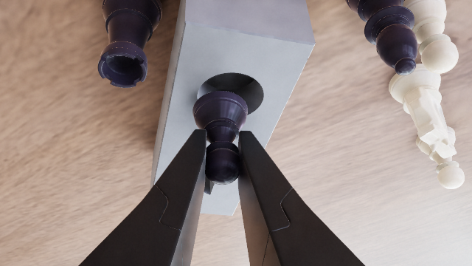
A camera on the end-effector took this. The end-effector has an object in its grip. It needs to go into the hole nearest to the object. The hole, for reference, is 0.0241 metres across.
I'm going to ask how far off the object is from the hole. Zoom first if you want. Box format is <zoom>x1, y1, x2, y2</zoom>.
<zoom>140, 40, 320, 220</zoom>
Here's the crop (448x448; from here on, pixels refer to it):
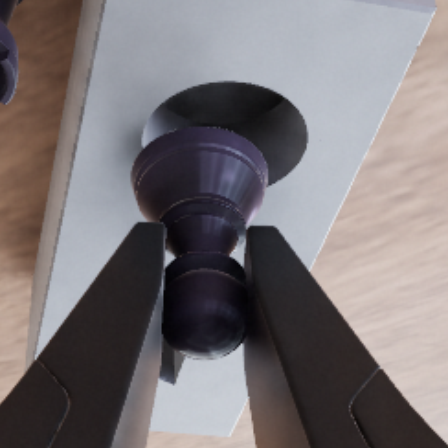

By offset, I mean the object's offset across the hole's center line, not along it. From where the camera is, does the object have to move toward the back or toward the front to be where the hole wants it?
front

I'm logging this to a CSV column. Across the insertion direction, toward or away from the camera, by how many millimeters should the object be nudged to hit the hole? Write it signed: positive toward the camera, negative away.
3.3

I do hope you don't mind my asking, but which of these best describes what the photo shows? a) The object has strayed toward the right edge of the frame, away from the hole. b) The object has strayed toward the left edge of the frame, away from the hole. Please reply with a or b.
b

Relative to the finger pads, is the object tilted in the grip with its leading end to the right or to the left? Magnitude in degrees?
2 deg left

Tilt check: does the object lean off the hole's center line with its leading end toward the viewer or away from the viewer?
Away

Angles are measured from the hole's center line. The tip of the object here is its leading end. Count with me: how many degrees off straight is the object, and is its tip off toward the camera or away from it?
4 degrees, away from the camera.

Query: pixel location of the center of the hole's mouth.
(225, 141)

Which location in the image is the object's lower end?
(199, 176)

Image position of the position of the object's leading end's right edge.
(268, 173)

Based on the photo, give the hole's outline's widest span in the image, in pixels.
166

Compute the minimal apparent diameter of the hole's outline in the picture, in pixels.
114

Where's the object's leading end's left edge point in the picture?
(130, 179)

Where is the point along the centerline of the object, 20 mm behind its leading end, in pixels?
(203, 281)

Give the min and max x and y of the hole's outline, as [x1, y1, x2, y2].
[143, 81, 308, 195]

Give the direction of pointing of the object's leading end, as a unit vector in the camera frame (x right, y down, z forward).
[-0.05, -0.73, 0.68]

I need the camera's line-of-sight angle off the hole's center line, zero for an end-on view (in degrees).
47

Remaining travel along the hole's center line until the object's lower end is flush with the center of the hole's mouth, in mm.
3.7 mm

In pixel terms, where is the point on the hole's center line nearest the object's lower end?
(226, 160)

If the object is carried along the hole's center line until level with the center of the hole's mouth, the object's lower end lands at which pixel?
(199, 158)

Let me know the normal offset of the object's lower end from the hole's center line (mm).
5.2
